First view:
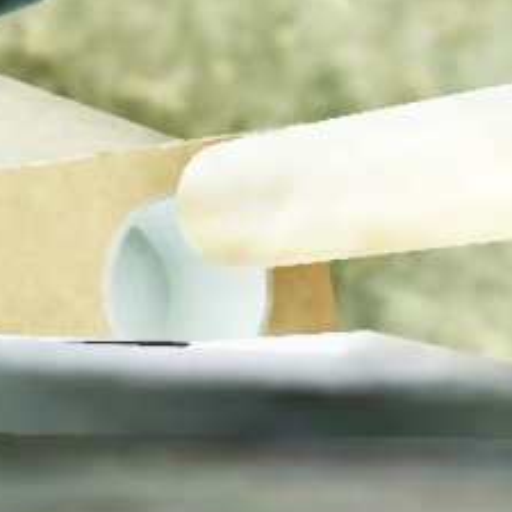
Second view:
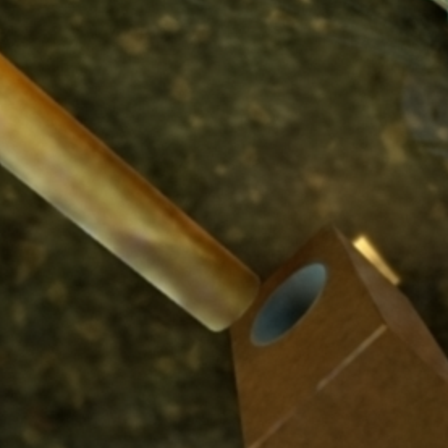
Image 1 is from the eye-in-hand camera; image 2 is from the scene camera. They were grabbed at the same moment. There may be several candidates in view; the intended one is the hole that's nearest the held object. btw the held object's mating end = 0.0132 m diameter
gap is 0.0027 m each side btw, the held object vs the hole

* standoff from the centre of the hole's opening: 4.9 mm
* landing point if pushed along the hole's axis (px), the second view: [258, 323]
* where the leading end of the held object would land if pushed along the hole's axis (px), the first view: [201, 211]
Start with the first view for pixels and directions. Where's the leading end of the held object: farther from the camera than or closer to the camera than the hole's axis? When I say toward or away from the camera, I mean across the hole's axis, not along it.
farther
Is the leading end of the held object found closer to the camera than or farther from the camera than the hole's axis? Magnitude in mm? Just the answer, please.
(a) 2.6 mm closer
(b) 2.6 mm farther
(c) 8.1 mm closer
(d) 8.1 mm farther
b
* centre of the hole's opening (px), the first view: [189, 286]
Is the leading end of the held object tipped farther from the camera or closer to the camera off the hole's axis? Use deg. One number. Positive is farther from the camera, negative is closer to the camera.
1
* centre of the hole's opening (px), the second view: [288, 302]
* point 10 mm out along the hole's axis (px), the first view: [239, 281]
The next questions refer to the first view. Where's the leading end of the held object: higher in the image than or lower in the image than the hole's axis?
higher
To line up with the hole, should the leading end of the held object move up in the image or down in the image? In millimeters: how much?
7.5 mm down
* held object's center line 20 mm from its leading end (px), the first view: [330, 190]
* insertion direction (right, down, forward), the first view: [-0.55, 0.09, 0.83]
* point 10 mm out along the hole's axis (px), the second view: [249, 267]
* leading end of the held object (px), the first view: [225, 207]
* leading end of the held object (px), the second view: [239, 307]
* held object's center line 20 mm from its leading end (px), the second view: [155, 237]
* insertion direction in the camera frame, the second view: [0.64, 0.61, 0.47]
